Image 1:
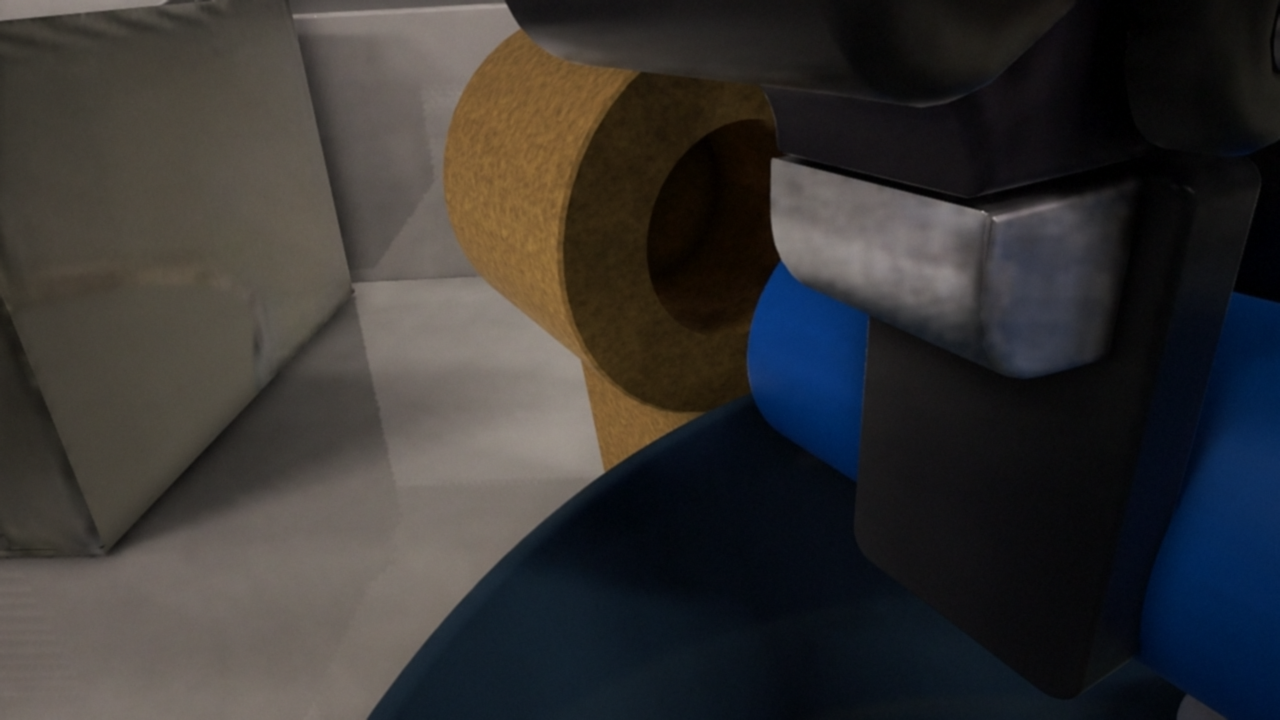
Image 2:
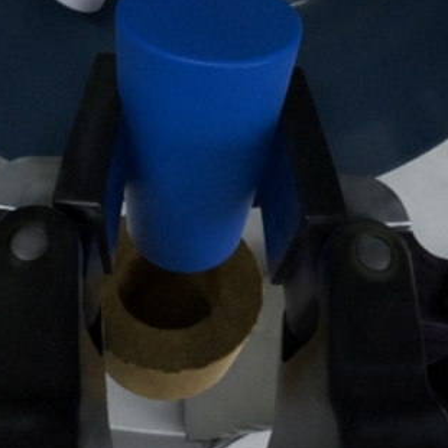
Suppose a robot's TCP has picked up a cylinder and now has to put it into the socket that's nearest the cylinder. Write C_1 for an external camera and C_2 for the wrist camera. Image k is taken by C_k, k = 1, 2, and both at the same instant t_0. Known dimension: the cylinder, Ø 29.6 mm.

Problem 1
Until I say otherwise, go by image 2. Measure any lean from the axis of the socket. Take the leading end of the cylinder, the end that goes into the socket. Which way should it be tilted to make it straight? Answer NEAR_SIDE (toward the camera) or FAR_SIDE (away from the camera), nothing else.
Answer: NEAR_SIDE
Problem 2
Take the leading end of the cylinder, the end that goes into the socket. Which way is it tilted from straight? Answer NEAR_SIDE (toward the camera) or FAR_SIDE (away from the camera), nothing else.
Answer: FAR_SIDE
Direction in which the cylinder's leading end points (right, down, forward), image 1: [-0.50, -0.33, 0.80]
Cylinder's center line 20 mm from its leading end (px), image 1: [983, 387]
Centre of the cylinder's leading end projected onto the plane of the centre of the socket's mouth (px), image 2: [179, 266]
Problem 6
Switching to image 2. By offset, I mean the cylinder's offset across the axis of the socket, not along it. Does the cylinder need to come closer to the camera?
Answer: Yes.
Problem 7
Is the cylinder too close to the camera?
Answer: No.
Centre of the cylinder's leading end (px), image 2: [185, 222]
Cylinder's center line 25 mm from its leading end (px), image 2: [192, 158]
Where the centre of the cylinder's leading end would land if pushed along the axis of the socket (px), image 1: [724, 271]
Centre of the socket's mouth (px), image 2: [169, 281]
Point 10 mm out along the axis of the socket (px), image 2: [170, 265]
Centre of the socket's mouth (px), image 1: [742, 232]
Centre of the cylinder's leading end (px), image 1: [844, 327]
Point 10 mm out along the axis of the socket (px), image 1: [786, 250]
